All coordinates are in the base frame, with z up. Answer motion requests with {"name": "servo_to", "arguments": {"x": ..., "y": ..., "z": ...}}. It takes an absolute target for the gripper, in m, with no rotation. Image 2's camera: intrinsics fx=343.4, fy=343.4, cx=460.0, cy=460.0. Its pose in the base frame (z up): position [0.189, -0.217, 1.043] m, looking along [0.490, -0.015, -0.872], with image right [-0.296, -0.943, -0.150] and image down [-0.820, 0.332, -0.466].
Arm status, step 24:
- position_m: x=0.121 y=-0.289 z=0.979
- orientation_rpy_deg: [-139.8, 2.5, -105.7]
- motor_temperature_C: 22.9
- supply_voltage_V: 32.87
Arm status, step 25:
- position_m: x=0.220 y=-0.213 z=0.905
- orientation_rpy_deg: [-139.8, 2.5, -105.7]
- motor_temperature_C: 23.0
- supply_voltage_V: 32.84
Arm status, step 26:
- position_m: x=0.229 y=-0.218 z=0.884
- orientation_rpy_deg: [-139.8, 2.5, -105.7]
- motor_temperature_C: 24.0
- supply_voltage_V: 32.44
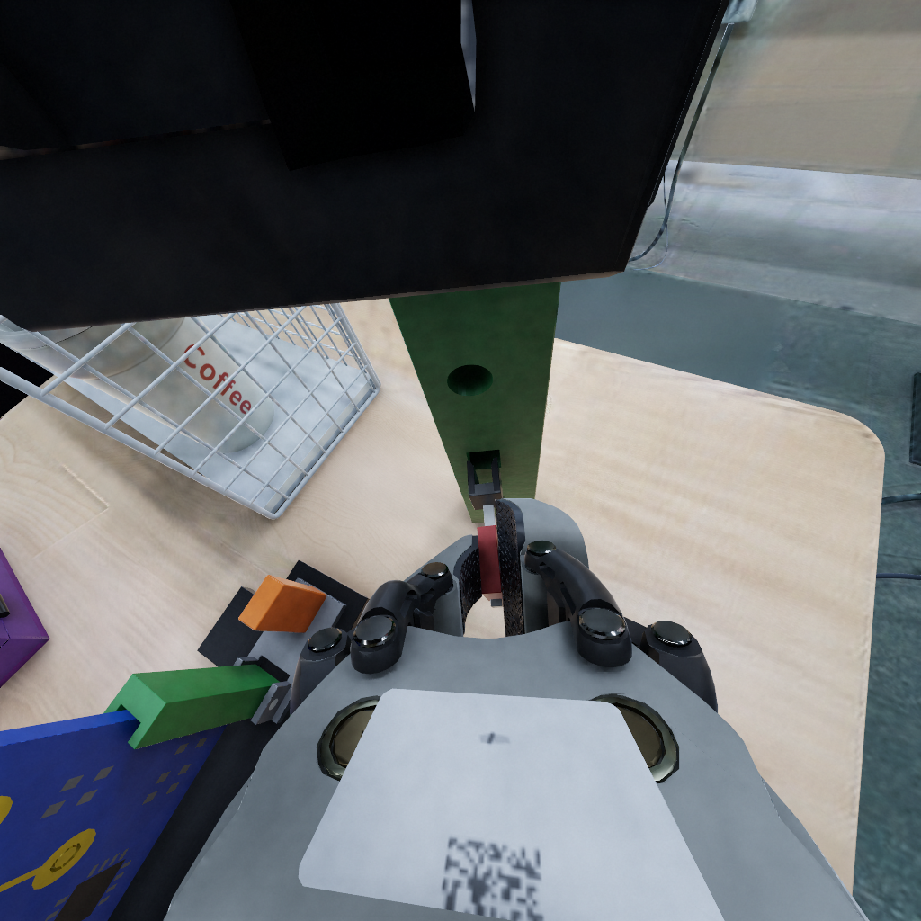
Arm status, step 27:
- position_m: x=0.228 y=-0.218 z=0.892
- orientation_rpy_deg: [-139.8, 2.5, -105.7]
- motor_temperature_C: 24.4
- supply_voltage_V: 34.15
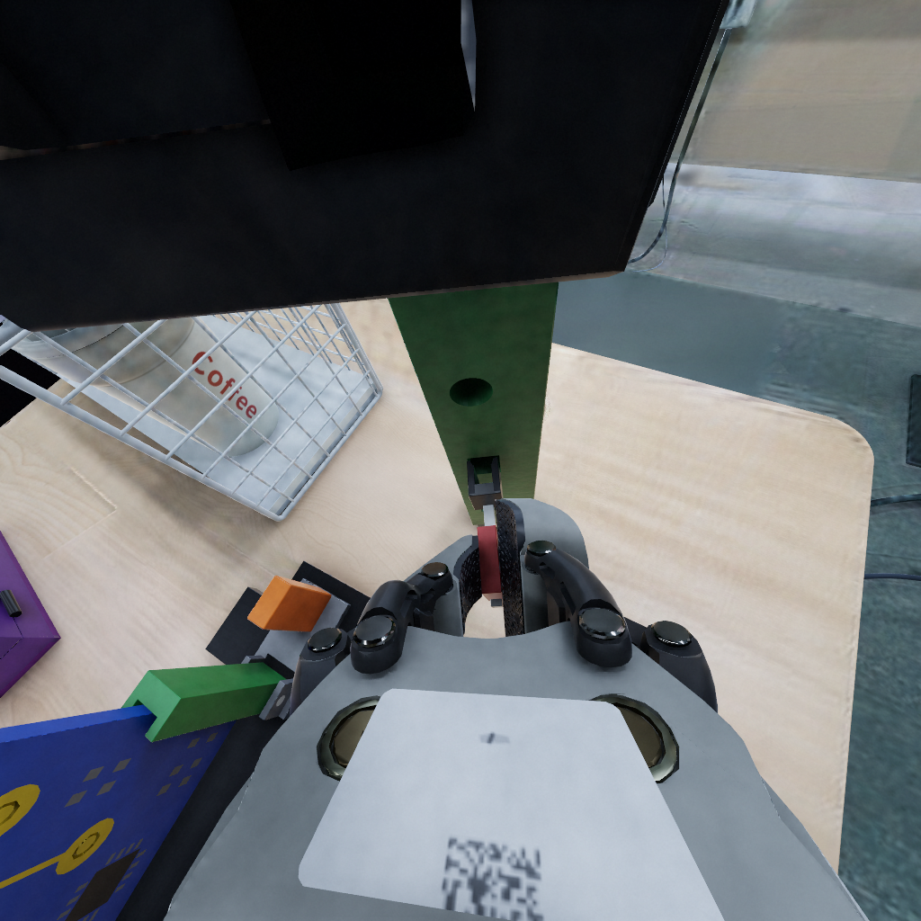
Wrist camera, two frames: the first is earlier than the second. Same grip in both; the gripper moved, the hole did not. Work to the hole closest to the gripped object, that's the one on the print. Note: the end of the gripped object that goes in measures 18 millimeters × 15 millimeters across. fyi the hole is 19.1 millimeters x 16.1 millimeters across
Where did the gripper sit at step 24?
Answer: x=0.121 y=-0.289 z=0.979
